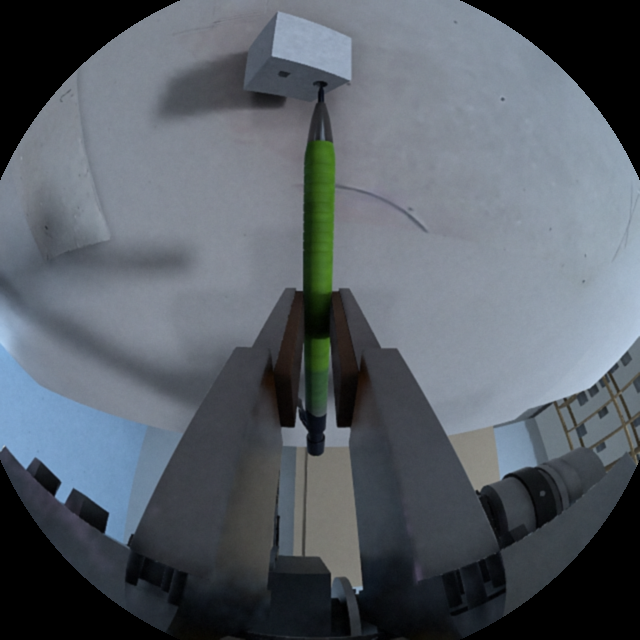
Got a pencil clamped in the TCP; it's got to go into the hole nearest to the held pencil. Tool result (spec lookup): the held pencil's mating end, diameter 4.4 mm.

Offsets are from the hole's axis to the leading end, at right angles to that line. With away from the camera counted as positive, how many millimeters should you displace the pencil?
4.0 mm
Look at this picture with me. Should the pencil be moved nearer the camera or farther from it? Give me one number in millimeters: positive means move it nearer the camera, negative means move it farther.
-4.0 mm
